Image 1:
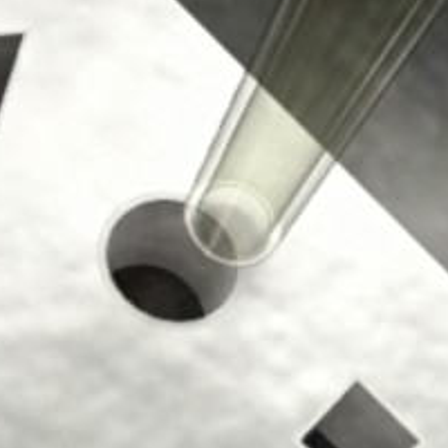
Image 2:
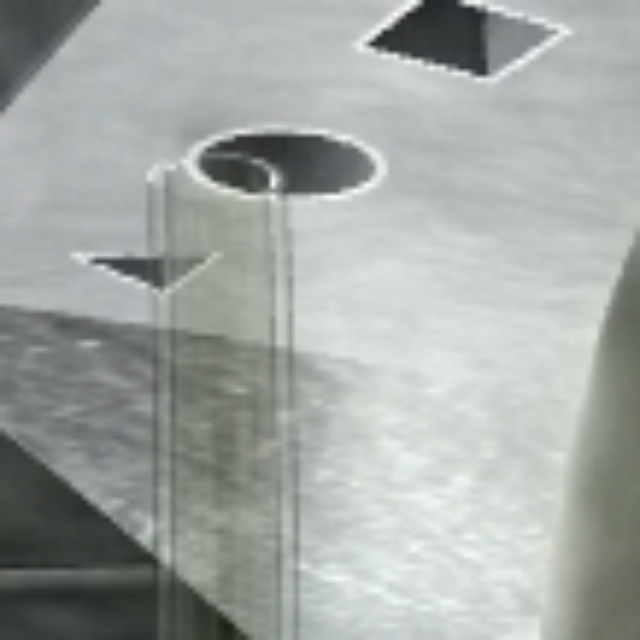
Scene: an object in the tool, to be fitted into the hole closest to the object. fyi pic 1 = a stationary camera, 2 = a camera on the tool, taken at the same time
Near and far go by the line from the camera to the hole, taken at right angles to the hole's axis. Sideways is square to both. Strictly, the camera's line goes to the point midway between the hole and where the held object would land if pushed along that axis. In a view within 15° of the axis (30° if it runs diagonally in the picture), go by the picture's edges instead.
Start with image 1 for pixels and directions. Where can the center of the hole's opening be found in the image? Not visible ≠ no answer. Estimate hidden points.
(173, 260)

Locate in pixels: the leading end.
(232, 222)

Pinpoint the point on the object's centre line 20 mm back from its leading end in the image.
(285, 129)

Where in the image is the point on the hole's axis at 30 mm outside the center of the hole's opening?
(237, 115)

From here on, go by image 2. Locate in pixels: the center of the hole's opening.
(285, 165)

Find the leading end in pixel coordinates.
(217, 177)

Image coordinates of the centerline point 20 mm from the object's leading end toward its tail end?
(224, 417)

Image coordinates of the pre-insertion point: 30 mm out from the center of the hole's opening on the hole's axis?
(295, 523)

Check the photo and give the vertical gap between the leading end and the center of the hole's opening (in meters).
0.003

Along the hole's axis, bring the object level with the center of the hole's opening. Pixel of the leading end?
(215, 143)

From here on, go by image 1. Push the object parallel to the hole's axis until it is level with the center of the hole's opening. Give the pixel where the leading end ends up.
(226, 233)

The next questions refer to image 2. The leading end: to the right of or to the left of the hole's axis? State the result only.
left

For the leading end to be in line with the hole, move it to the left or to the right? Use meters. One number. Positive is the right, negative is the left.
0.005

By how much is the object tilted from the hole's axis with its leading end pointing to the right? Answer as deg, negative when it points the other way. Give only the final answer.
0

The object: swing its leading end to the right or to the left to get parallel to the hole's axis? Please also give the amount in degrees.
0°

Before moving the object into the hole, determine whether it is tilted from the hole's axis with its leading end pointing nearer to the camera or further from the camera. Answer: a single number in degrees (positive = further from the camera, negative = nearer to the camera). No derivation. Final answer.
1

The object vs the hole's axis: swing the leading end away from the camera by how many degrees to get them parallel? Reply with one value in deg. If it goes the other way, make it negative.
-1

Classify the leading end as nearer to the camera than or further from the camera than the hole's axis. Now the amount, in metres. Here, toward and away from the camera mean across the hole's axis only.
0.004 m nearer

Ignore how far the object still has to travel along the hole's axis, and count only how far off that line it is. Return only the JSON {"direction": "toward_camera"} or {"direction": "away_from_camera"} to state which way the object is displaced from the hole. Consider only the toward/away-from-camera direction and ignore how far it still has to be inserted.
{"direction": "toward_camera"}
